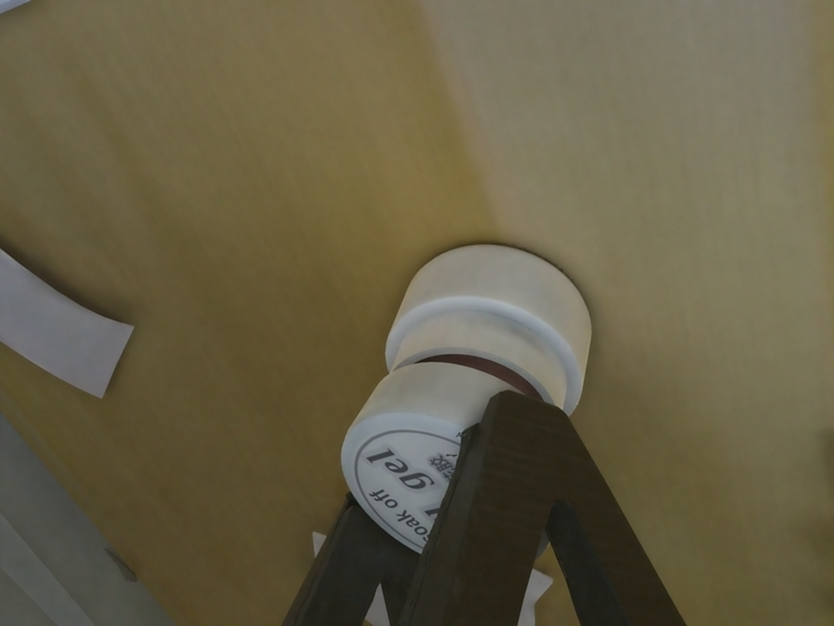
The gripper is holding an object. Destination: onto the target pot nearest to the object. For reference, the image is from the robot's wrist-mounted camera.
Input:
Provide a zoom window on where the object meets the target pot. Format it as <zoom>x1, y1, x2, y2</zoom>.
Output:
<zoom>290, 246, 670, 626</zoom>
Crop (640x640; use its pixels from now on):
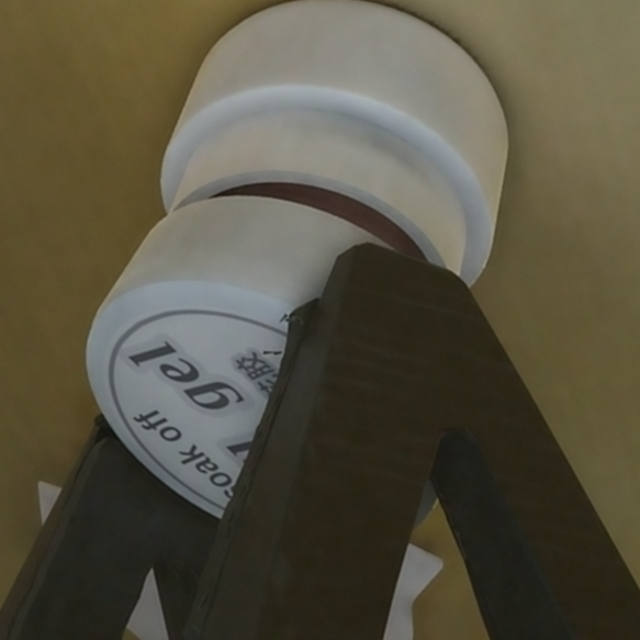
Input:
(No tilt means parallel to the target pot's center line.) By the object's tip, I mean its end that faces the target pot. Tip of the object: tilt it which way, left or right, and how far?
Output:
9° to the left
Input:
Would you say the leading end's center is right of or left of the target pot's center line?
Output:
right
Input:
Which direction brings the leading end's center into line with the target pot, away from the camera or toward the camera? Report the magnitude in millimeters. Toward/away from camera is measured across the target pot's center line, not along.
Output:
2.2 mm away
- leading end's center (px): (301,335)
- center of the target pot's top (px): (303,281)
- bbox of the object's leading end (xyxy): [135, 194, 480, 462]
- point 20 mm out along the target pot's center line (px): (255,448)
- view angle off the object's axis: 52°
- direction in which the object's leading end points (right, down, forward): [0.40, -0.60, 0.69]
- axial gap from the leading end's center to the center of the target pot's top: 8.3 mm
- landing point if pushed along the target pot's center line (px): (319,270)
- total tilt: 9°
